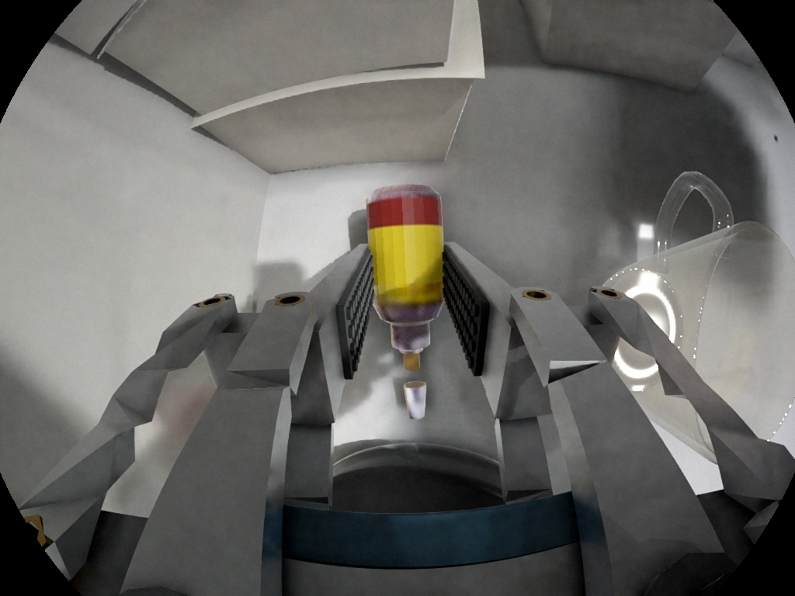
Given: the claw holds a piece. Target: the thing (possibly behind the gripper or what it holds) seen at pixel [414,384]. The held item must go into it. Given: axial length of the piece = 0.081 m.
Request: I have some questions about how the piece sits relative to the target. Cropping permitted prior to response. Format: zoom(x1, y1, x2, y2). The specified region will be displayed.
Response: zoom(340, 280, 460, 400)
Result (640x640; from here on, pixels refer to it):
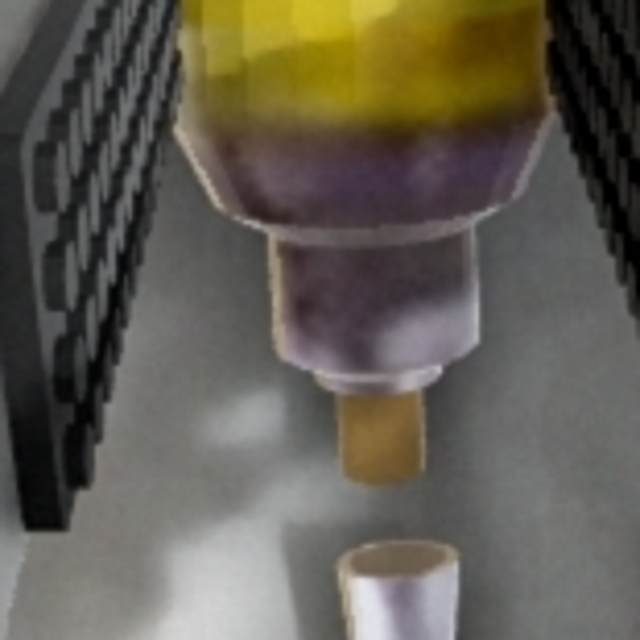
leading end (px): (382, 468)
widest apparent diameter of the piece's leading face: 84 px
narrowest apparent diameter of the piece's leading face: 31 px
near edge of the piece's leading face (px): (383, 485)
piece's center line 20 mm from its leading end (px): (372, 248)
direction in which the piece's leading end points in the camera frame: [0.05, 0.99, 0.15]
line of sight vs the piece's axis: 68°
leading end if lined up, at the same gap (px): (393, 476)
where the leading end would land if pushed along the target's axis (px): (387, 551)
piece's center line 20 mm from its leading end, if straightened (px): (369, 243)
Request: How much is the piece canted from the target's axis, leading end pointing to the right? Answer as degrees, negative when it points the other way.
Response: -1
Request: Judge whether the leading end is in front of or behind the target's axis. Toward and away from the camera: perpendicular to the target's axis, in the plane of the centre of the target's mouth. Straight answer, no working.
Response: behind
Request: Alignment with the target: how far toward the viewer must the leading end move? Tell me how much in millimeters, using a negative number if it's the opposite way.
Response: 2.6
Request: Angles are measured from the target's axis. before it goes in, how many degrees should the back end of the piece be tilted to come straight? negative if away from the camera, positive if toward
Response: -7°
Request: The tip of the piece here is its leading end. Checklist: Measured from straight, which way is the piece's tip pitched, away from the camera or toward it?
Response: The tip is pitched 7° away from the camera.
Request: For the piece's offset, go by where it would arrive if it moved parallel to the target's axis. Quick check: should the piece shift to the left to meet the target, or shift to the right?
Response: It should shift to the right.
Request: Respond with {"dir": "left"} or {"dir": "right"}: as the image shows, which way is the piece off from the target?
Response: {"dir": "left"}
